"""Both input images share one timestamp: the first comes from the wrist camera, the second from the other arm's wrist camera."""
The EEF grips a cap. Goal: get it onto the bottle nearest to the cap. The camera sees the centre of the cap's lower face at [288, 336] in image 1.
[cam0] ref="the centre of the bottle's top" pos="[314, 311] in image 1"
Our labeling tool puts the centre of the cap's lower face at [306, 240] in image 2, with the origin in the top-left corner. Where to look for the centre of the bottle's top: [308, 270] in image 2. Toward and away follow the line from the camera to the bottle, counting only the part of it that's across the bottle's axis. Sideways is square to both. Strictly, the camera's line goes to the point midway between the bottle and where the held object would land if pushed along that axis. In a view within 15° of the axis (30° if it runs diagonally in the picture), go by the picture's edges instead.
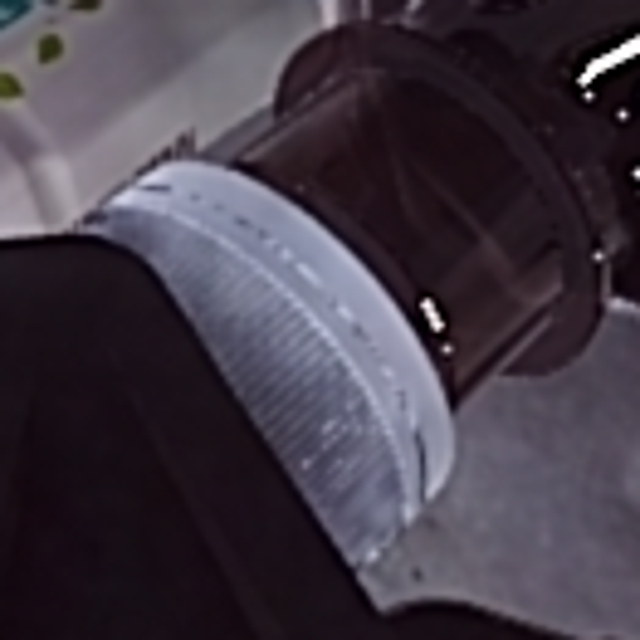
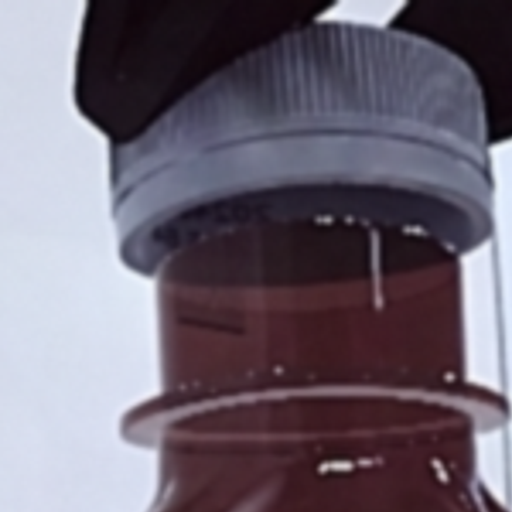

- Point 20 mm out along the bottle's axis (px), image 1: [118, 483]
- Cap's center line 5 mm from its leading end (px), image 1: [240, 380]
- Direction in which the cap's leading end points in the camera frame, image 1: [0.66, -0.62, 0.43]
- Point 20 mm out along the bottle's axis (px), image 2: [300, 85]
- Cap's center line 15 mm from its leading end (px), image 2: [293, 99]
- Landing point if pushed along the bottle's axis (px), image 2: [308, 269]
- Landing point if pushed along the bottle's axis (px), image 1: [314, 312]
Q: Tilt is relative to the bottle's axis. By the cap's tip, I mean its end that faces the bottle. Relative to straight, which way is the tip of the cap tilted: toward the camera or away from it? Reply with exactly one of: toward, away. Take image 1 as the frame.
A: toward
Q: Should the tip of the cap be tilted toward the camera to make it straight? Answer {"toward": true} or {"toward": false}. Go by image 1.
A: {"toward": false}
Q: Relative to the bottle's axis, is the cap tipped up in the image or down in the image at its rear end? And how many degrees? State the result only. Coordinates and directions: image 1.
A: Down, 1°
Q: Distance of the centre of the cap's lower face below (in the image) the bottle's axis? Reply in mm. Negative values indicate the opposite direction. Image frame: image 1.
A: 0
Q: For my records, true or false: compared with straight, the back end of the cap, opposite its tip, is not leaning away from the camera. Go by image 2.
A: True
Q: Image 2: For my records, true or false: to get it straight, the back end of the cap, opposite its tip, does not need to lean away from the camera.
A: False
